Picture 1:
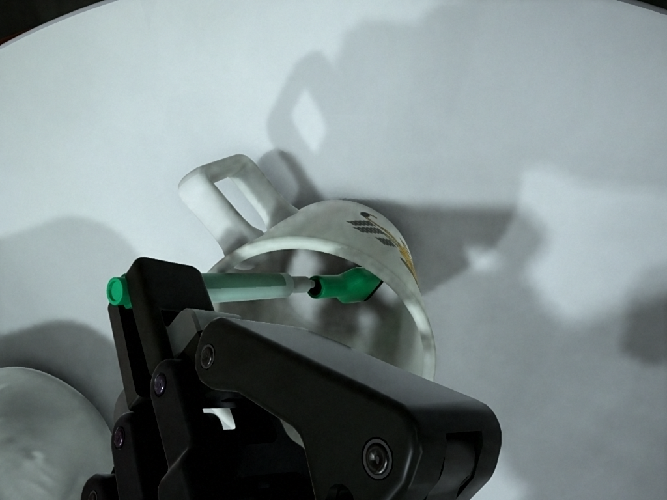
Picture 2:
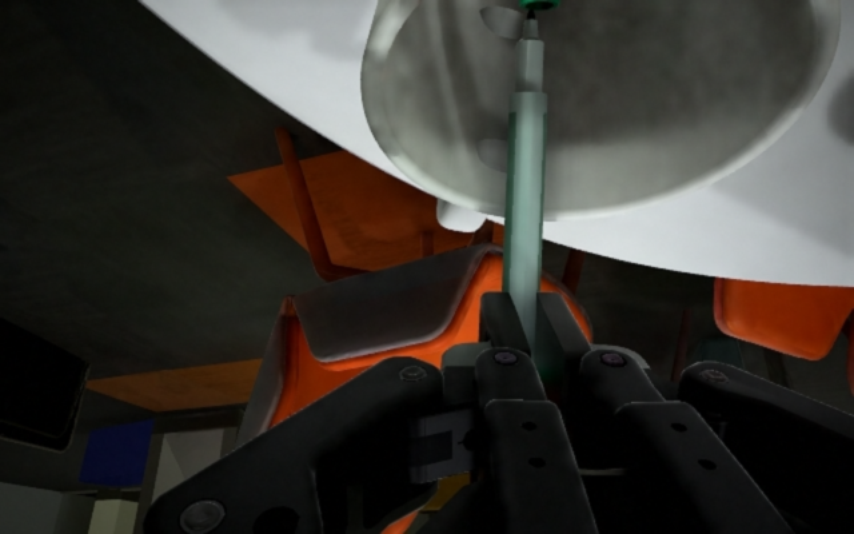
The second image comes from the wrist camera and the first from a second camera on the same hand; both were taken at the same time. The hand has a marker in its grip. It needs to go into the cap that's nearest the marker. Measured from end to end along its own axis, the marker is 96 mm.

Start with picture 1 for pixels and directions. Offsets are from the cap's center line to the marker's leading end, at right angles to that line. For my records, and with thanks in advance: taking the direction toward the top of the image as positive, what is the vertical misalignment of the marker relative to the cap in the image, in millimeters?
+1.4 mm
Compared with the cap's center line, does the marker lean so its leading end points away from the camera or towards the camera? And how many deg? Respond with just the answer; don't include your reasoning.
0°
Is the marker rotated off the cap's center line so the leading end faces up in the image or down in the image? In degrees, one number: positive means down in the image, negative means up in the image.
+1
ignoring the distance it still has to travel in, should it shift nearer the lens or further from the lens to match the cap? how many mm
further from the lens, 1.5 mm
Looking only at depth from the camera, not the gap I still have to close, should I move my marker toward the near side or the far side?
Toward the far side.
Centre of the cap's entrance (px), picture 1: (314, 287)
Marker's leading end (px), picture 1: (316, 283)
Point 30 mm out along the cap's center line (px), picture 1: (268, 289)
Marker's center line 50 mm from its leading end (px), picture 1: (232, 286)
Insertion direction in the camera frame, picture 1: [0.57, 0.02, 0.82]
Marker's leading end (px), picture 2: (531, 8)
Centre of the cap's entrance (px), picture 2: (539, 5)
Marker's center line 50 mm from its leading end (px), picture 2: (524, 205)
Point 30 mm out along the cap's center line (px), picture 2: (536, 125)
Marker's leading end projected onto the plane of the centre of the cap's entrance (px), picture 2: (531, 5)
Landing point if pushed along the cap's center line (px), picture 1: (317, 283)
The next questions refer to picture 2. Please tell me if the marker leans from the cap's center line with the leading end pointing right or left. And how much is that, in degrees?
Right, 1°
